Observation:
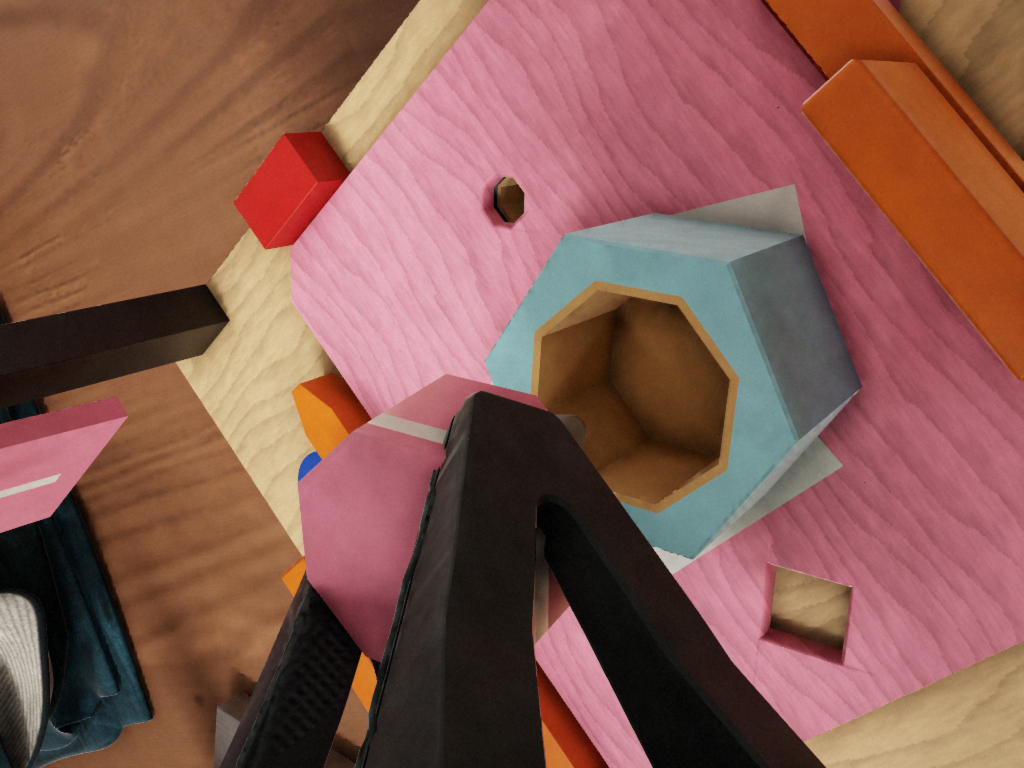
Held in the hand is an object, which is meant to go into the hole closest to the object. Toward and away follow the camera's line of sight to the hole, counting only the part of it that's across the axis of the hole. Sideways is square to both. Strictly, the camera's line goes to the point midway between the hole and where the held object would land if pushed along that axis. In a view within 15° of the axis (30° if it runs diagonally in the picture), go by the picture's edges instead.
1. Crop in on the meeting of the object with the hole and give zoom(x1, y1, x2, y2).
zoom(310, 100, 870, 660)
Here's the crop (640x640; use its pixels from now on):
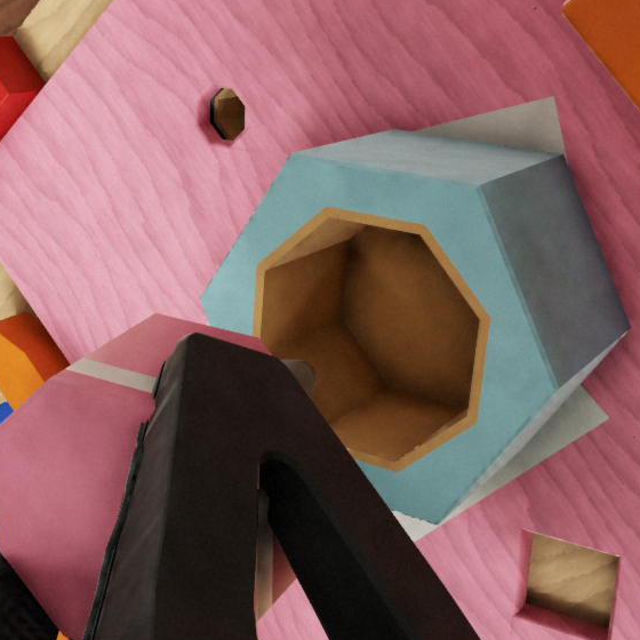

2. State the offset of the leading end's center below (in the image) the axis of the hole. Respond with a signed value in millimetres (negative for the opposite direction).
+0.1

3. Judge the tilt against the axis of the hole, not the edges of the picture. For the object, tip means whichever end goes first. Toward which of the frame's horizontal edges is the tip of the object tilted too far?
Toward the top edge

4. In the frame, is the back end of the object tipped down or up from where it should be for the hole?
down

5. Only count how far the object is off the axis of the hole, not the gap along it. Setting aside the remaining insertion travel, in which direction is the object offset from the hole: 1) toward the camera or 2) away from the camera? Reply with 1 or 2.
2

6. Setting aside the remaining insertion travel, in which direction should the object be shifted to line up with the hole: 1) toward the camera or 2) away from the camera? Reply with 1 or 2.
1

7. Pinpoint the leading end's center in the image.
[302, 373]

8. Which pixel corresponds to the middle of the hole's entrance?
[362, 340]

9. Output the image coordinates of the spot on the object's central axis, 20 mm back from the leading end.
[223, 439]

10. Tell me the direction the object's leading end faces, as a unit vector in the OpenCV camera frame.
[0.51, -0.35, 0.78]

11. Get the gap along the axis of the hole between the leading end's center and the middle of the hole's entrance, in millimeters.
14.7

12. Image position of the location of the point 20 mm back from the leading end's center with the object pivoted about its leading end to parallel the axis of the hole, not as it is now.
[217, 418]

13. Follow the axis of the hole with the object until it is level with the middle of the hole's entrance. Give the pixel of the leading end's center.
[354, 345]

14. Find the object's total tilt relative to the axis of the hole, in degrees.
7
